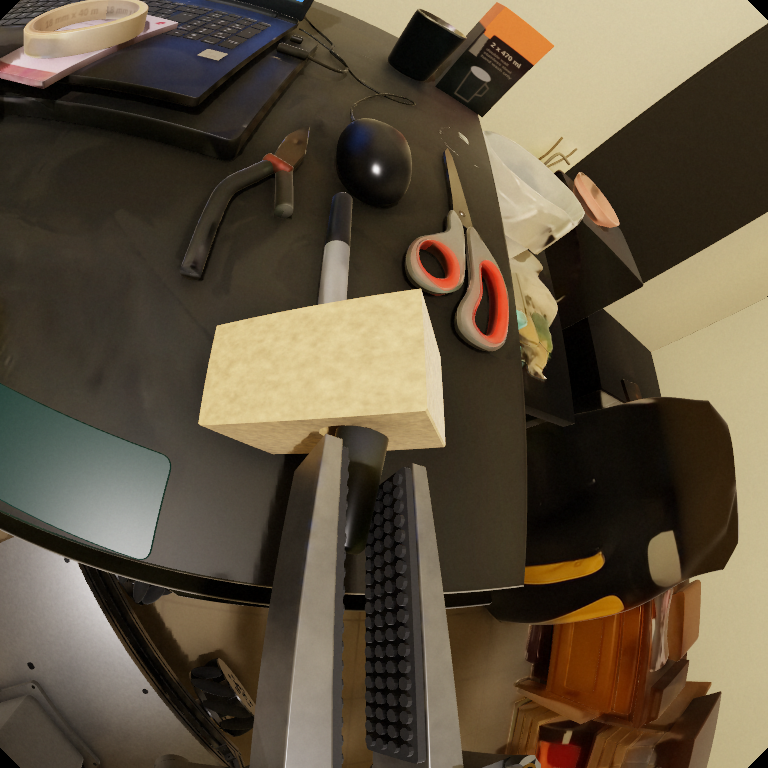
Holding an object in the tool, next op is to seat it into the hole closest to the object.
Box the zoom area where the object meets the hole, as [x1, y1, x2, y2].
[300, 390, 450, 540]
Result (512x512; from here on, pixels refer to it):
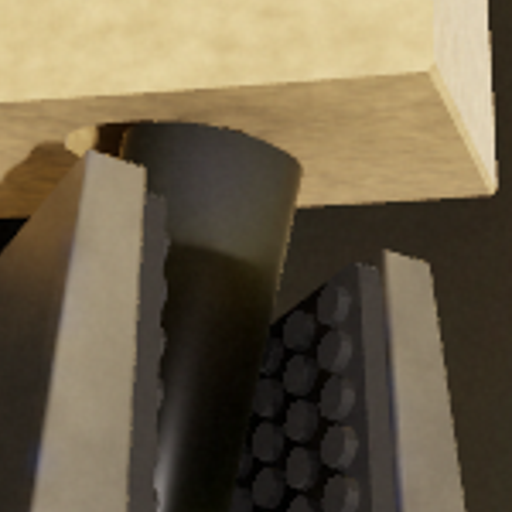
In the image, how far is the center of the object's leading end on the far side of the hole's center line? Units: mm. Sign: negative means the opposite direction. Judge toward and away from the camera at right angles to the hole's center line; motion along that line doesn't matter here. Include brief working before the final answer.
Leading end at [213, 155], hole at [165, 147]
Gap along the axis ≈ 2.1 mm
Pushed straight in, it lands at [213, 130]
Its miss has a component of 17.7 px toward the camera
Scale that way ≈ 2.83 px/mm
Offset = 17.7 / 2.83 = 6.3 mm
=> -6.3
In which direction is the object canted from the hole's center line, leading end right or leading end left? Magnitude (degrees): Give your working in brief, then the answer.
Leading end at [213, 155]
20 mm back along its center line: [164, 387]
If it were straight, that would be at [209, 393]
The difference has a component of 46.0 px left
At about 12.49 px/mm, that's 46.0 / 12.49 = 3.7 mm
Its rear end leans asin(3.7 / 20) = 11° that way, so its leading end points right
=> right, 11°
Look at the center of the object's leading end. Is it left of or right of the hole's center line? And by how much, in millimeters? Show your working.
Leading end at [213, 155], hole at [165, 147]
Gap along the axis ≈ 2.1 mm
Pushed straight in, it lands at [213, 130]
Its miss has a component of 48.4 px right
Scale that way ≈ 11.51 px/mm
Offset = 48.4 / 11.51 = 4.2 mm
=> right, 4.2 mm
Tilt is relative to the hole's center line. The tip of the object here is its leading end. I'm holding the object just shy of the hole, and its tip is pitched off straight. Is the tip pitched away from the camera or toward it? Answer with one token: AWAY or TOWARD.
AWAY
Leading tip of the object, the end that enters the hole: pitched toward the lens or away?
Away
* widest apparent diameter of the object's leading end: 183 px
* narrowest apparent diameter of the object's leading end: 54 px
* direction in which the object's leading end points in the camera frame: [0.18, -0.88, 0.43]
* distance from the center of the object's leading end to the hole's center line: 7.5 mm
